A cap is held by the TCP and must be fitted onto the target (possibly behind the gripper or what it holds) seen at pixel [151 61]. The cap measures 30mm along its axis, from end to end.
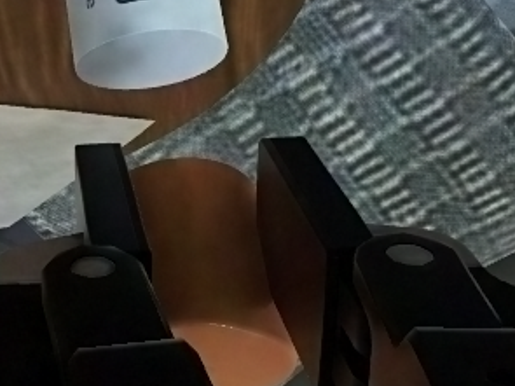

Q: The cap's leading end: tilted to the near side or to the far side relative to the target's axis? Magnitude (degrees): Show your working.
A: If it were straight, the cap would be seen about 76° from end-on
It's seen about 54° from end-on
Its rear end leans 76 - 54 = 22° to the near side, so its leading end points to the far side
=> 22° to the far side
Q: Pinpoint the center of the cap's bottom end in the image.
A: (174, 209)
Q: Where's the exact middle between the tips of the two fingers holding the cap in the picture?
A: (186, 198)
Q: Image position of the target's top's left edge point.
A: (75, 73)
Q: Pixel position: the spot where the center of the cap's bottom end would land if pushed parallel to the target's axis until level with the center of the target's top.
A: (151, 62)
